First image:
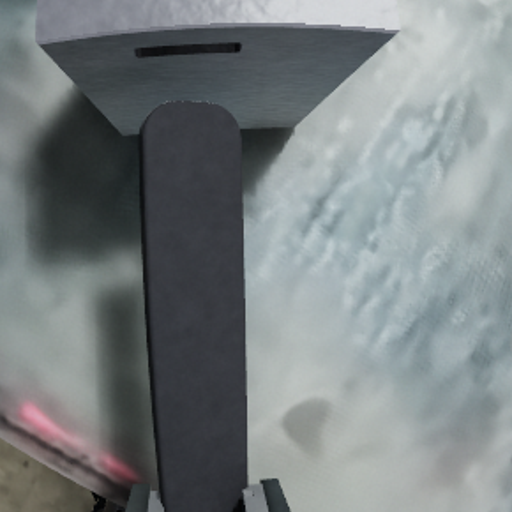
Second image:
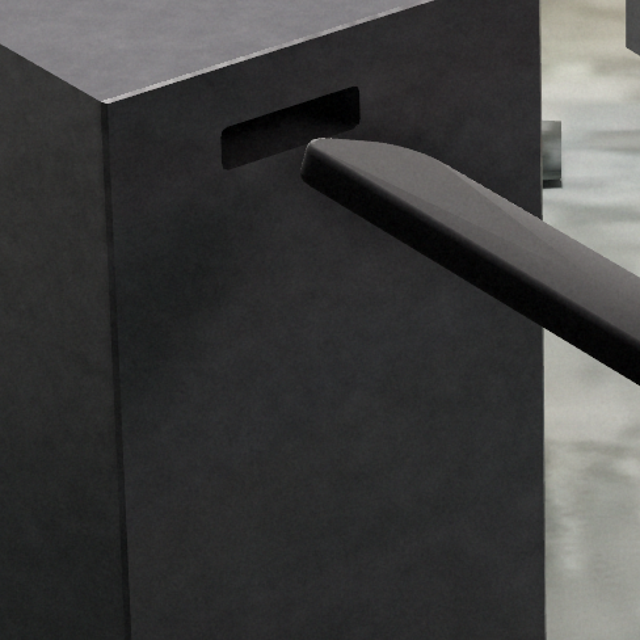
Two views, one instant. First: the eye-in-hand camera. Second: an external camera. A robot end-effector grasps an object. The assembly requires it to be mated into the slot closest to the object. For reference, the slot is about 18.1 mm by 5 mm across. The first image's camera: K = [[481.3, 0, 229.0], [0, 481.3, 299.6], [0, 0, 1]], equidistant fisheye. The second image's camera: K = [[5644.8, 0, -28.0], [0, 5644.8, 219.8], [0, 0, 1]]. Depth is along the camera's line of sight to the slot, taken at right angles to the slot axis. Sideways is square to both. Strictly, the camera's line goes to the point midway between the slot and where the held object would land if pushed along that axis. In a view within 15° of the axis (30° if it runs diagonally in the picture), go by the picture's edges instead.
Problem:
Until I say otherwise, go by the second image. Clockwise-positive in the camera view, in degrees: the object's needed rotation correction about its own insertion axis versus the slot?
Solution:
-20°
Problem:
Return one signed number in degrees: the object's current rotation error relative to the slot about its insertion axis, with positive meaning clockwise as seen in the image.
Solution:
20
